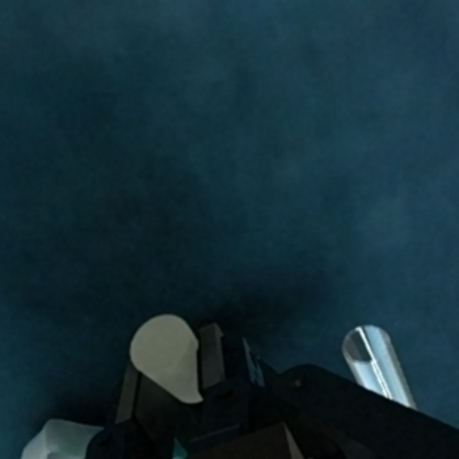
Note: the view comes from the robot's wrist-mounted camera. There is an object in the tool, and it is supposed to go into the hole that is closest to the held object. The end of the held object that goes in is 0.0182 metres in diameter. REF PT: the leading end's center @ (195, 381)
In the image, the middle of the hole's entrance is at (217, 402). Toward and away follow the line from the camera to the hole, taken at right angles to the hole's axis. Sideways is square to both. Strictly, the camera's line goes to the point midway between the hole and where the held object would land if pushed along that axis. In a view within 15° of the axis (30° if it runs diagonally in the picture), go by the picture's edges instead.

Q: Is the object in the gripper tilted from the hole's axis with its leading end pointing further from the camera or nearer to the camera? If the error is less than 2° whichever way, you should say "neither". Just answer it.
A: Further

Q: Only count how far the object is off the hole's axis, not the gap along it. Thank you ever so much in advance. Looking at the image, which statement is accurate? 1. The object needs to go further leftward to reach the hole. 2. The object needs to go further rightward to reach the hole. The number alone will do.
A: 2

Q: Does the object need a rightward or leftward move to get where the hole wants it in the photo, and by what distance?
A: Rightward, 0.8 mm

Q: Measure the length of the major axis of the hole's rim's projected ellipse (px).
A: 61 px

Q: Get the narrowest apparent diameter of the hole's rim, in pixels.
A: 50 px

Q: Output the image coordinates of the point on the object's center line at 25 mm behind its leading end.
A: (162, 346)

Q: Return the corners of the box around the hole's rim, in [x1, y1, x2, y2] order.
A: [190, 376, 246, 430]

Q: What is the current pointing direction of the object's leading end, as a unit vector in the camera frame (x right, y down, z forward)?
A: [0.47, 0.50, 0.73]

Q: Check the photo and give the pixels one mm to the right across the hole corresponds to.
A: 2.9

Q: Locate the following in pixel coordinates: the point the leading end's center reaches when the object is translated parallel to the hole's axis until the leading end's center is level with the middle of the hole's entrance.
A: (215, 404)

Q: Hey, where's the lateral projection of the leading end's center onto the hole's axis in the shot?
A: (197, 379)
